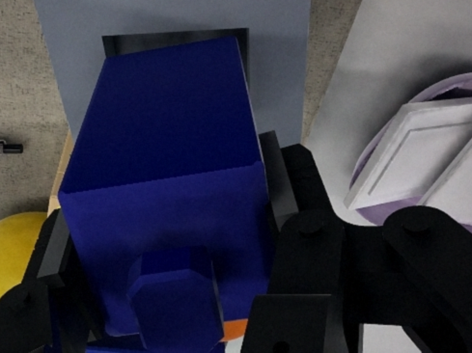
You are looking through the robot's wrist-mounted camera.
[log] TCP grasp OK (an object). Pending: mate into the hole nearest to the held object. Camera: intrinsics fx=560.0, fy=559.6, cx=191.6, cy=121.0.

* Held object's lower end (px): (182, 104)
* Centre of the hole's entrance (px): (181, 91)
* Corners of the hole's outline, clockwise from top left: (100, 35), (249, 26), (250, 139), (123, 145)
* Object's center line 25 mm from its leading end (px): (181, 140)
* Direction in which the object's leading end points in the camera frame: [0.00, -0.47, 0.88]
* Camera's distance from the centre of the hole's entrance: 20.1 cm
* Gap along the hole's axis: 8.2 mm
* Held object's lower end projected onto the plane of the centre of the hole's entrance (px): (182, 90)
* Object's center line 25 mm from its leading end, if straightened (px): (179, 153)
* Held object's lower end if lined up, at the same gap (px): (180, 105)
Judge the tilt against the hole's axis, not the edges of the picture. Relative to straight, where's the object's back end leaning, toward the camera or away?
It's leaning toward the camera.
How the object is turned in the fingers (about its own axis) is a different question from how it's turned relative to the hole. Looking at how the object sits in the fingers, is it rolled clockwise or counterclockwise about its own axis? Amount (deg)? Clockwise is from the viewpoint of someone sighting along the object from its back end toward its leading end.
7 degrees clockwise
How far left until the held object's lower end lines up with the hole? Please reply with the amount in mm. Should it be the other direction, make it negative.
0.6
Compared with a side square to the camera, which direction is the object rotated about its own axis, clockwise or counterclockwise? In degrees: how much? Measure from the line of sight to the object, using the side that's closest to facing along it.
12 degrees counterclockwise
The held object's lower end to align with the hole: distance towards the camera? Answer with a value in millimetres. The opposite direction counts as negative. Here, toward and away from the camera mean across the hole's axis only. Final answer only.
-0.2
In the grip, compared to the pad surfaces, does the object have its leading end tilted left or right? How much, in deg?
0 degrees
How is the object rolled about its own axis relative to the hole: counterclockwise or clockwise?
Counterclockwise
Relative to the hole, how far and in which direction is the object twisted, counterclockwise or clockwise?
It's twisted 6° counterclockwise.
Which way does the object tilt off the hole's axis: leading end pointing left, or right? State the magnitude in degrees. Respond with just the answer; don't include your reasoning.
1 degree left
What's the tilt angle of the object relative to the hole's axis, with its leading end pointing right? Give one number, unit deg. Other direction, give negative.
-1
